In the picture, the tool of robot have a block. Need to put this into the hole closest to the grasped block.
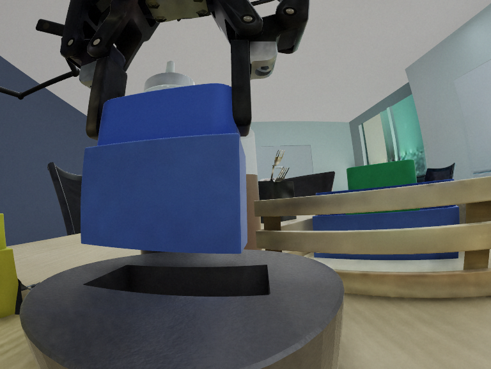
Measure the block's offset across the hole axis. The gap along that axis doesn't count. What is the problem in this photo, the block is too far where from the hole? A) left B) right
A

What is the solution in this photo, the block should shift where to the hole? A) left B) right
B

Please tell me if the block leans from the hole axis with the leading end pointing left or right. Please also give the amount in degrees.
left, 4°

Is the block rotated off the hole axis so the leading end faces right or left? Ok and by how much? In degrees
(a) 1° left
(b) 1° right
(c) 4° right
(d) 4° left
d

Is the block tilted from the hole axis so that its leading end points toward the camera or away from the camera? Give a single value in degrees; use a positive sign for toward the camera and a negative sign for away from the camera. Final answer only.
2

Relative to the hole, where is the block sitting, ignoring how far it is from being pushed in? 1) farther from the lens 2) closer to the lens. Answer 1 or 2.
1

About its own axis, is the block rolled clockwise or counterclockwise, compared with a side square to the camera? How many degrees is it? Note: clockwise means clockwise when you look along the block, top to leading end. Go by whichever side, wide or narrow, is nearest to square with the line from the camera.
clockwise, 24°

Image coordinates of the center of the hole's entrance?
(178, 278)

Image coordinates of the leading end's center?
(165, 245)

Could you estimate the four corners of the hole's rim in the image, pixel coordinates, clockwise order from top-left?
(82, 284), (126, 264), (267, 264), (270, 294)

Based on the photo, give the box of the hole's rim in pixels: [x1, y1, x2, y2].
[82, 264, 270, 294]

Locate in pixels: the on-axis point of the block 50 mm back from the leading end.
(168, 122)

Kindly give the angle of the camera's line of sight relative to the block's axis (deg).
83°

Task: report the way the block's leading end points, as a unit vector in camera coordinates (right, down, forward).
[0.02, 0.99, -0.12]

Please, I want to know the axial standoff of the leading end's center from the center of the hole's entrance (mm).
11.1 mm

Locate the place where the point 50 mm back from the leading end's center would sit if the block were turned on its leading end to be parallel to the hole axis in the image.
(160, 121)

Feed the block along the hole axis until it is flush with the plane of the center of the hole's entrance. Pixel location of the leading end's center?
(168, 272)
